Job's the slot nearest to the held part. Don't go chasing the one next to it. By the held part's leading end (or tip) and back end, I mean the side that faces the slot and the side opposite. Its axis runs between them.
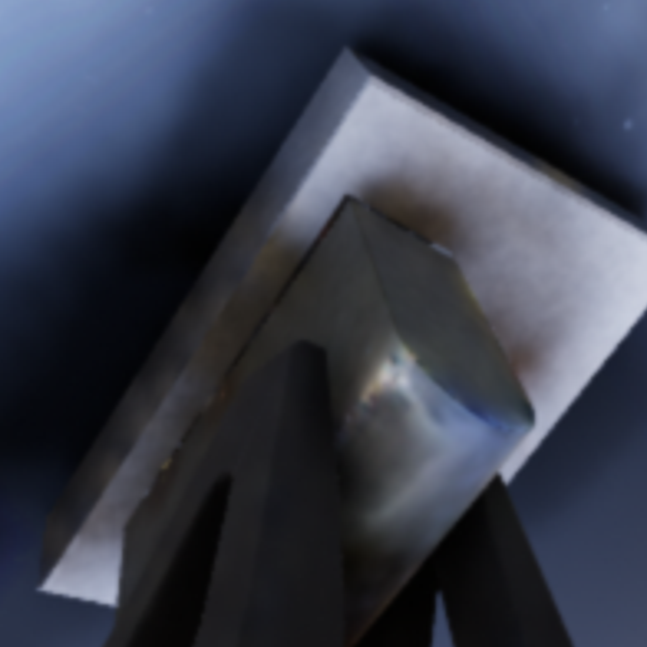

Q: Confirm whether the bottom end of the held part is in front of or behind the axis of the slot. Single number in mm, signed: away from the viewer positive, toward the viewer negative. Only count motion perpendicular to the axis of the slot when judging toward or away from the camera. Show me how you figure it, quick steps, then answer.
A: Leading end at x=287, y=398, slot at x=287, y=395
Gap along the axis ≈ 3.2 mm
Pushed straight in, it lands at x=284, y=383
Its miss has a component of 12.6 px toward the viewer
Scale that way ≈ 5.25 px/mm
Offset = 12.6 / 5.25 = 2.4 mm
Answer: -2.4

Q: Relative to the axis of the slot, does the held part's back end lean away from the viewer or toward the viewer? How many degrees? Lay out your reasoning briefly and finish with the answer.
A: Leading end at x=287, y=398
10 mm back along its center line: x=294, y=450
If it were straight, that would be at x=300, y=448
The difference has a component of 0.4 px away from the viewer
At about 5.62 px/mm, that's 0.4 / 5.62 = 0.1 mm
Its back end leans asin(0.1 / 10) = 1° that way, so its leading end points toward the viewer
Answer: 1° away

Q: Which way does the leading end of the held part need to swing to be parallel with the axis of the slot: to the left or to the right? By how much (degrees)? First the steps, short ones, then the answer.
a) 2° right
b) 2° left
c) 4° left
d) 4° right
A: Leading end at x=287, y=398
10 mm back along its center line: x=294, y=450
If it were straight, that would be at x=300, y=448
The difference has a component of 5.6 px to the left
At about 7.59 px/mm, that's 5.6 / 7.59 = 0.7 mm
Its back end leans asin(0.7 / 10) = 4° that way, so its leading end points to the right
Answer: c

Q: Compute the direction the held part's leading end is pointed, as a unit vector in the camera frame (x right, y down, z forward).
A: [-0.17, -0.41, 0.90]
